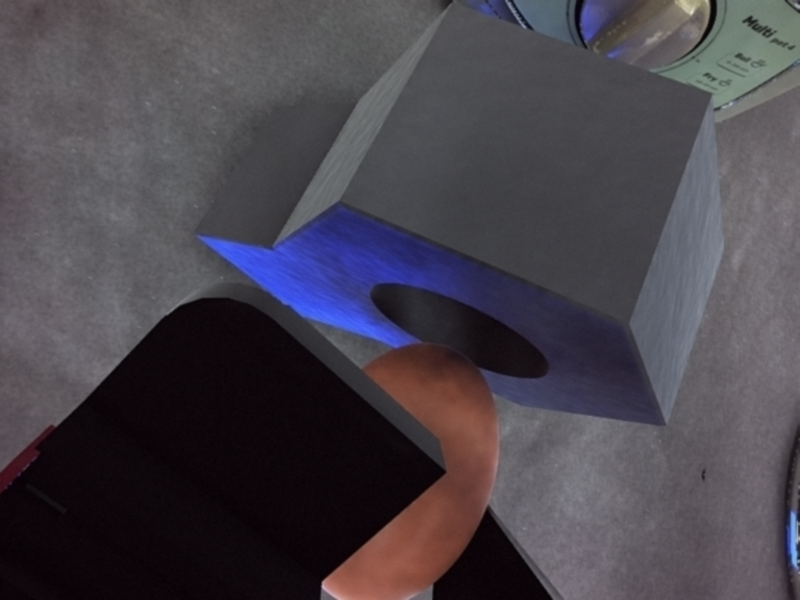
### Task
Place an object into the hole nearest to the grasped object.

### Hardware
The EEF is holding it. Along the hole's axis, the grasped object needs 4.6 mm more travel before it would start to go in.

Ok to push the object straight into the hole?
No. Tilt the object's tail end 4.3° away from the viewer, pivoting on its leading end. Then slide it straight in.
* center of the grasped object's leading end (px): (452, 351)
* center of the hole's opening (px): (455, 333)
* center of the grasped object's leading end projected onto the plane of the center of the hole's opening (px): (459, 335)
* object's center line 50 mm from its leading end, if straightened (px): (362, 546)
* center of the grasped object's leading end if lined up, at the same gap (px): (448, 349)
